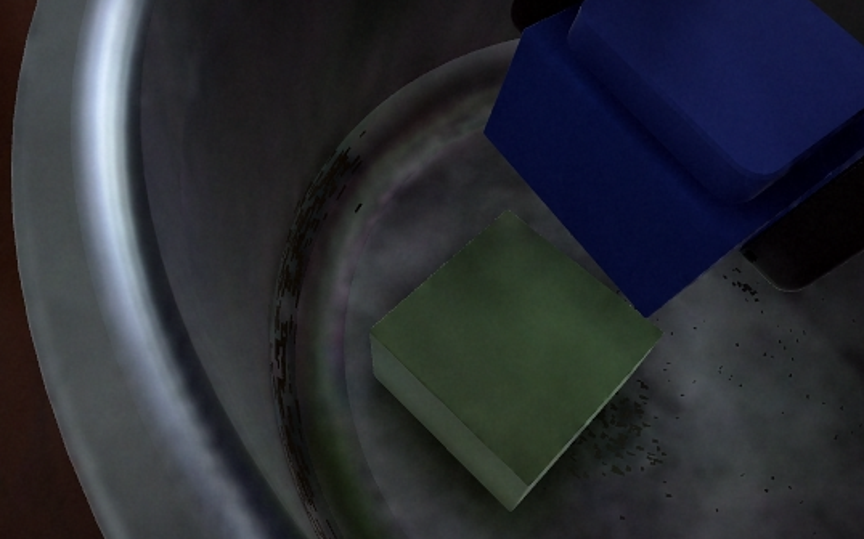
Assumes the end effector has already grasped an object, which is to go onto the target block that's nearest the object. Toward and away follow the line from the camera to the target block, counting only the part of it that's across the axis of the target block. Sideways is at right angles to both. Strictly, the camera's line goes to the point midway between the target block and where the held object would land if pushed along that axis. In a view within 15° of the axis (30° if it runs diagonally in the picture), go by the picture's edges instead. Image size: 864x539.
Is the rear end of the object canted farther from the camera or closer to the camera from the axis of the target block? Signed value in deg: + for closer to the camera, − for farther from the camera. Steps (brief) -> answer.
Bottom at [642, 168]
20 mm back along its center line: [722, 66]
If it were straight, that would be at [697, 55]
The difference has a component of 0.8 px closer to the camera
At about 6.06 px/mm, that's 0.8 / 6.06 = 0.1 mm
Its rear end leans asin(0.1 / 20) = 0° that way
Answer: 0
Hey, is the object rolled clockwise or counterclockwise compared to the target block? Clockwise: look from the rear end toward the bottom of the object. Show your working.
Across its bottom, its midline runs from [565, 88] to [726, 257]
Matched to the target block, that would run from [555, 94] to [736, 248]
So it's rolled about 8° clockwise
Answer: Clockwise
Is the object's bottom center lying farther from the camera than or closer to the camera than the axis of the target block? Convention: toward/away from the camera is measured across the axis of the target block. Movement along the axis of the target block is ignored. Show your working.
Bottom at [642, 168], target block at [517, 330]
Gap along the axis ≈ 21.4 mm
Pushed straight on, it lands at [601, 250]
Its miss has a component of 107.0 px farther from the camera
Scale that way ≈ 5.52 px/mm
Offset = 107.0 / 5.52 = 19.4 mm
Answer: Farther
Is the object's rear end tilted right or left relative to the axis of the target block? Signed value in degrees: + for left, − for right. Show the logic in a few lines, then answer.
Bottom at [642, 168]
20 mm back along its center line: [722, 66]
If it were straight, that would be at [697, 55]
The difference has a component of 27.1 px right
At about 9.5 px/mm, that's 27.1 / 9.5 = 2.9 mm
Its rear end leans asin(2.9 / 20) = 8° that way, so its bottom points left
Answer: -8
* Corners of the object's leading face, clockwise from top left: [481, 133], [640, 48], [798, 202], [644, 320]
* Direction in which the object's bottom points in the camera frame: [-0.15, 0.47, 0.87]
